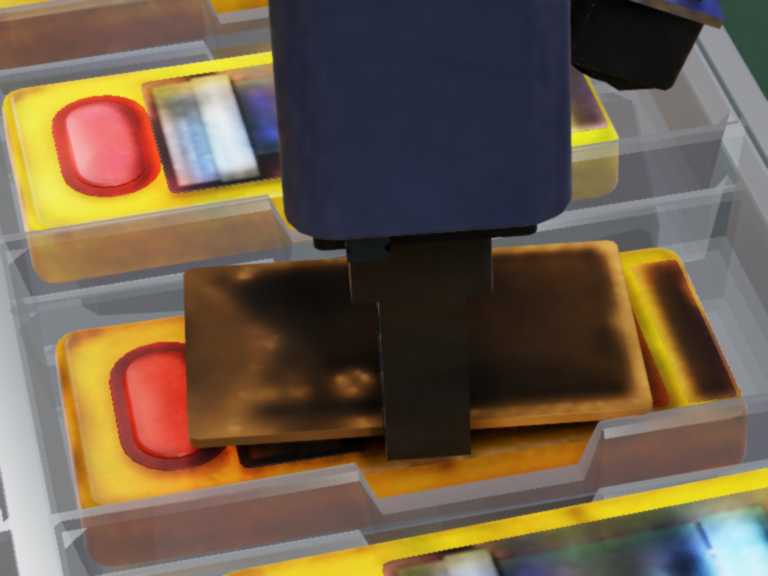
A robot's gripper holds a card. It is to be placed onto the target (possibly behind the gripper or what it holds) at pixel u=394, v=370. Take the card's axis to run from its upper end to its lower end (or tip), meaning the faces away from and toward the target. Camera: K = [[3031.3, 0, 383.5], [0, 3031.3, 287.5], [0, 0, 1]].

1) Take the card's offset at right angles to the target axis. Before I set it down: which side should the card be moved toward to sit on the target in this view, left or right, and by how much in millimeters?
Left, 3.4 millimeters
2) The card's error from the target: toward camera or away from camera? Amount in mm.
Toward camera, 3.0 mm.
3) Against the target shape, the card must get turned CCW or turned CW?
CCW
